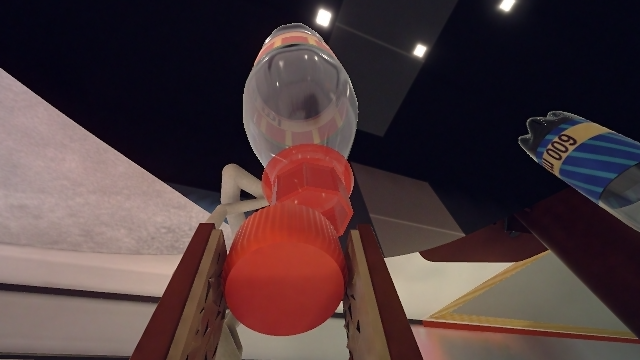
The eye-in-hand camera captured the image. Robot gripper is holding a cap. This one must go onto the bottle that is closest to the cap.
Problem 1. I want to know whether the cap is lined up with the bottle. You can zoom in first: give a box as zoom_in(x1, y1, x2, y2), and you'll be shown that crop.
zoom_in(190, 150, 400, 360)
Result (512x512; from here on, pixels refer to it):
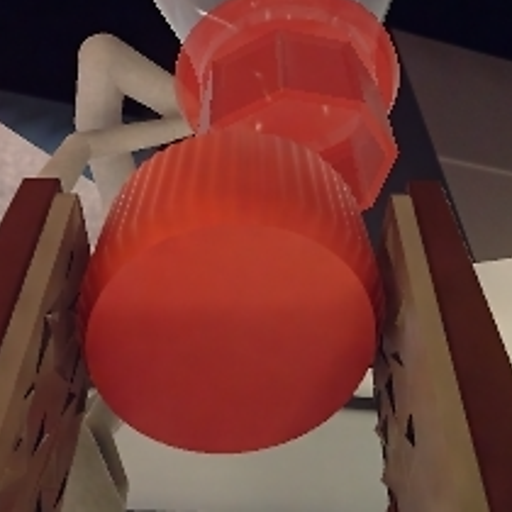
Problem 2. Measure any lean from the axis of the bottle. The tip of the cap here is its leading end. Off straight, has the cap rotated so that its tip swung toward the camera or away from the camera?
Away from the camera
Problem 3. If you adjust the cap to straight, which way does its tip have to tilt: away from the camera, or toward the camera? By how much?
Toward the camera, 17 degrees
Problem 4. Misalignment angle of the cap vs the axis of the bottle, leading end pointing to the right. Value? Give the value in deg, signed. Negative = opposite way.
-1
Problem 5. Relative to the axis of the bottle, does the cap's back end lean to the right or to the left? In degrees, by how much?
right, 1°
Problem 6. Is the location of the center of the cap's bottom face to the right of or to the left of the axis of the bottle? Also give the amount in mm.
left, 7.7 mm
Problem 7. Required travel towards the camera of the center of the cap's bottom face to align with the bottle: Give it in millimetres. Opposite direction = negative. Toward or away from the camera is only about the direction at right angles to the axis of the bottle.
5.7
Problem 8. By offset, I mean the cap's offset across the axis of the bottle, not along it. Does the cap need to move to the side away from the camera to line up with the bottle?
No
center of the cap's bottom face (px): (236, 246)
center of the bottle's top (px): (296, 168)
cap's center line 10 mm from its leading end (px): (235, 304)
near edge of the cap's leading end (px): (227, 129)
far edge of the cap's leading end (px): (243, 348)
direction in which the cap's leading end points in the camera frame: [-0.11, -0.33, 0.94]
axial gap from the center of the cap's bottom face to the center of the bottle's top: 6.6 mm
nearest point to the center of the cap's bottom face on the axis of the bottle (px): (301, 209)
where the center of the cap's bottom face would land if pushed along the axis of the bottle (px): (236, 204)
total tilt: 17°
